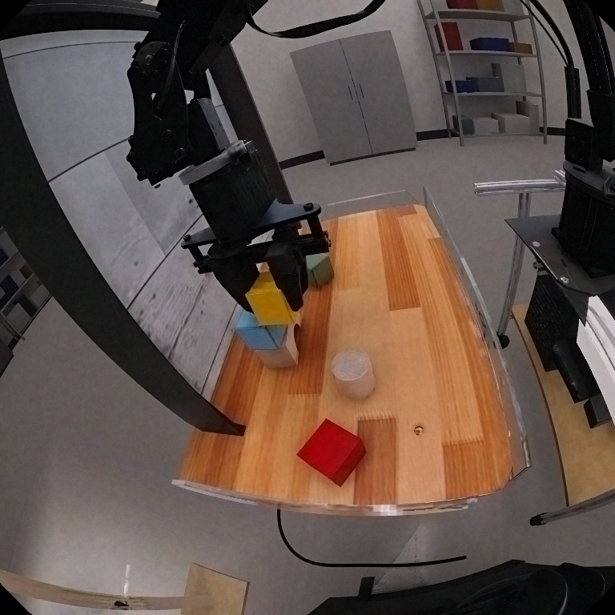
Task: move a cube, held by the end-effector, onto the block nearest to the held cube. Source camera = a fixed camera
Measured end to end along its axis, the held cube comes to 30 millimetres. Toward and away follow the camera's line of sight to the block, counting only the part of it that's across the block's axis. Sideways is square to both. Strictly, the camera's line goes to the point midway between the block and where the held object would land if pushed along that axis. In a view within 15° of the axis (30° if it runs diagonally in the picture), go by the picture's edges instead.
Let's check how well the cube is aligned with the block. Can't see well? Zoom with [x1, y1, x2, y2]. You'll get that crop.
[210, 220, 390, 400]
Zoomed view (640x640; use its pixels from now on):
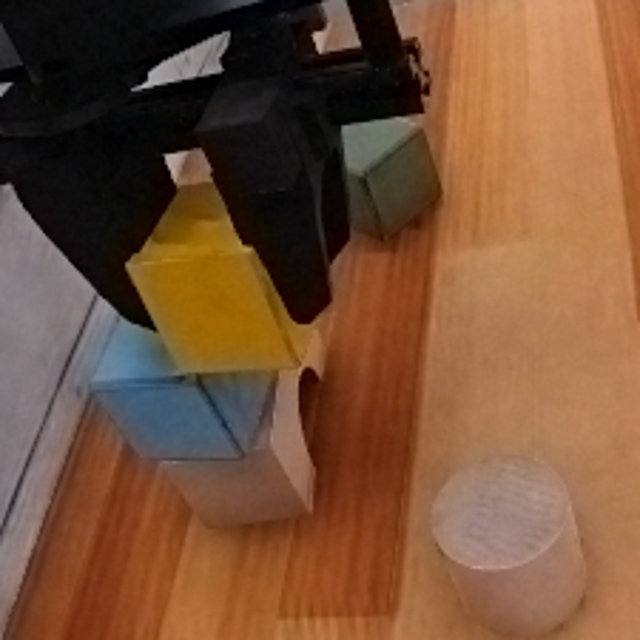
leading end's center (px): x=258, y=329
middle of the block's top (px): x=180, y=287
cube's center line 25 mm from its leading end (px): x=217, y=233
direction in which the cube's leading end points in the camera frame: [0.28, 0.77, 0.58]
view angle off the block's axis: 55°
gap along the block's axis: 3 mm
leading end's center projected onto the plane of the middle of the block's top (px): x=264, y=339
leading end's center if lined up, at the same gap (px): x=175, y=276
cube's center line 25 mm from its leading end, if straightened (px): x=213, y=240
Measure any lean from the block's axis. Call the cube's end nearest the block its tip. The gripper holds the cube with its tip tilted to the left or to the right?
The tip is tilted to the left.
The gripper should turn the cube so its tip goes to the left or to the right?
So the tip goes to the right.
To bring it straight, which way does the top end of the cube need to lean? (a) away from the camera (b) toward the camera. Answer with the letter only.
b
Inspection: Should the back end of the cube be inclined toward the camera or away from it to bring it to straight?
The back end should be inclined 4° toward the camera.
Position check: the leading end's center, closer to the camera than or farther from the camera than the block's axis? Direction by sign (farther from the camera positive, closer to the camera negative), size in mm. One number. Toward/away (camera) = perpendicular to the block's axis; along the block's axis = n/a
-32
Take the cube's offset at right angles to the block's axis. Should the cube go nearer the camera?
No
